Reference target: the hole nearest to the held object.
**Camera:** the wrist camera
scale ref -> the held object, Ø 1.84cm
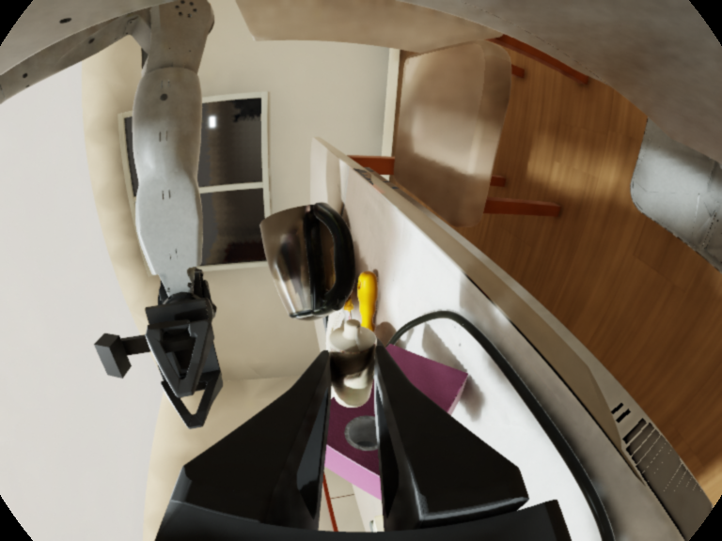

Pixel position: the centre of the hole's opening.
[367, 432]

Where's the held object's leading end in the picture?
[351, 395]

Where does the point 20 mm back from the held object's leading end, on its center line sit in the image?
[352, 361]

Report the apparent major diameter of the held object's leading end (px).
36

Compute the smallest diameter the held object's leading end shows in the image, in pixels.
26

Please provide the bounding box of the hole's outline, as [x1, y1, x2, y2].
[348, 418, 385, 447]

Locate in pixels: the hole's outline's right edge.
[385, 432]

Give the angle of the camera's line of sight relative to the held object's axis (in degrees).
42

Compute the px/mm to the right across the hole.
1.9

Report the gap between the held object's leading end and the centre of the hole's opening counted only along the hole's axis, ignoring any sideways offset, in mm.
33.6

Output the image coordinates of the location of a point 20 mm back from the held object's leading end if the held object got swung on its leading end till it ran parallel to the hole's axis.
[352, 361]

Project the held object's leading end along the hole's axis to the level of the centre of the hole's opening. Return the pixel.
[351, 437]

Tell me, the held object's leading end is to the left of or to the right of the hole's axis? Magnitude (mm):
8.1 mm left

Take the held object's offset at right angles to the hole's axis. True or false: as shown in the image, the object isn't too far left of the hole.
False

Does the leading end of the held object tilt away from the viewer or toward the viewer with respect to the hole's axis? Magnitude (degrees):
0°

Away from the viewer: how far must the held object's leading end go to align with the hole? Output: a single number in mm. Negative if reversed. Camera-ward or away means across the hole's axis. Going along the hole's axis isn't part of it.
3.7

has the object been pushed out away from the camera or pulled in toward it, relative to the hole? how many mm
pulled in toward the camera, 3.7 mm

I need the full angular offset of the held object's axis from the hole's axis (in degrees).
0
